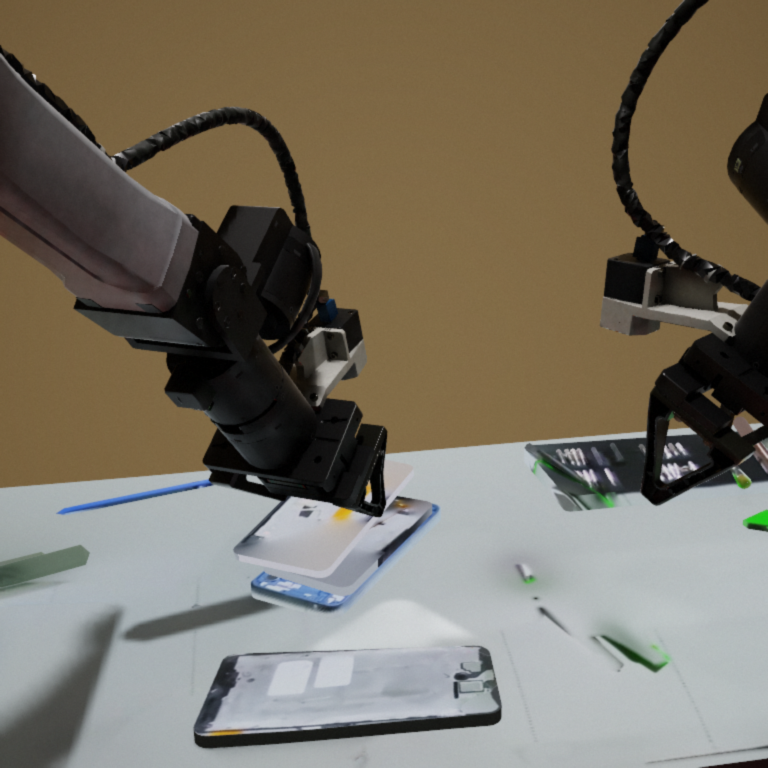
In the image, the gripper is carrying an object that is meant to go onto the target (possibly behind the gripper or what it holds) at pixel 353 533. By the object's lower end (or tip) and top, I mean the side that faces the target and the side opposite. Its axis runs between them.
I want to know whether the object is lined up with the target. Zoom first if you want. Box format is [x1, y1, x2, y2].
[140, 320, 520, 700]
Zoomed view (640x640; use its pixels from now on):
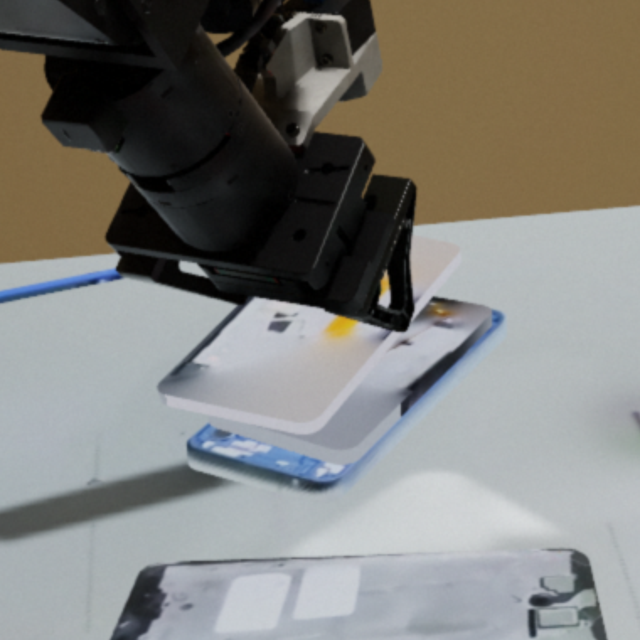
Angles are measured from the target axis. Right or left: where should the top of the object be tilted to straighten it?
right
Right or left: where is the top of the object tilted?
left
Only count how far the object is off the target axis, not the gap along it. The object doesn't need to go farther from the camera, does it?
No, it doesn't.
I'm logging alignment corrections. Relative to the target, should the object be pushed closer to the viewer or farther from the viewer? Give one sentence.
It should be pushed closer to the viewer.
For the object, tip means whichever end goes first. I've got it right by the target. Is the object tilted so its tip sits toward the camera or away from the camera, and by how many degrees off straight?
Tip away from the camera, 6°
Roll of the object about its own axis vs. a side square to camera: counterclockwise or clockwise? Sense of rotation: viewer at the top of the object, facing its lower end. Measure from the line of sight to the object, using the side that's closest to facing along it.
Clockwise
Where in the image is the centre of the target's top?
[358, 359]
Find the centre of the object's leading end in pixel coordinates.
[321, 323]
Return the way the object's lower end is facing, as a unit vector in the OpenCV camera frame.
[0.13, 0.90, 0.42]
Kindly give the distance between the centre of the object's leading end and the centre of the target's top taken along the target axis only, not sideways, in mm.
14.7 mm
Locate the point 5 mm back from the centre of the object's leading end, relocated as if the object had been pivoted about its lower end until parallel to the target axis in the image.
[320, 312]
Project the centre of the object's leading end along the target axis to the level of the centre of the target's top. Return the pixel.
[322, 352]
